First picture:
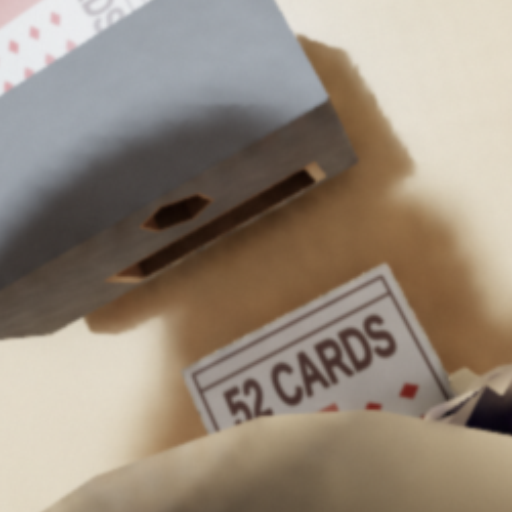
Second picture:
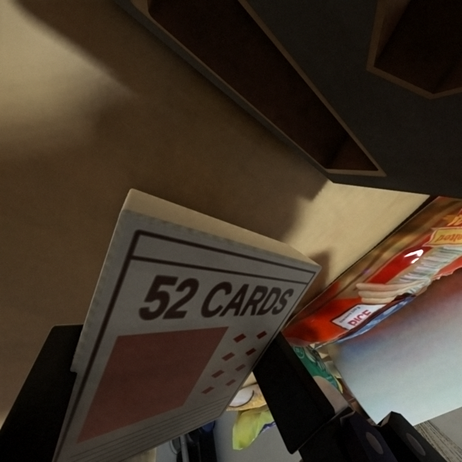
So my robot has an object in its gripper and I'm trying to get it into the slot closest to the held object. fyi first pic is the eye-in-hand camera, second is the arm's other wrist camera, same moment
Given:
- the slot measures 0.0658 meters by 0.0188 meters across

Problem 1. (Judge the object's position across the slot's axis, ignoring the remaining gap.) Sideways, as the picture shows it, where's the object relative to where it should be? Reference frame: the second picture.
Too far right
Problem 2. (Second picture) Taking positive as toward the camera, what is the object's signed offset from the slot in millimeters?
-2.7 mm
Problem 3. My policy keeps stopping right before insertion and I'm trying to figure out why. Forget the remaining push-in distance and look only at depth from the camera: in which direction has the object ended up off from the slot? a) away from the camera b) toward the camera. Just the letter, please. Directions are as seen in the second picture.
a
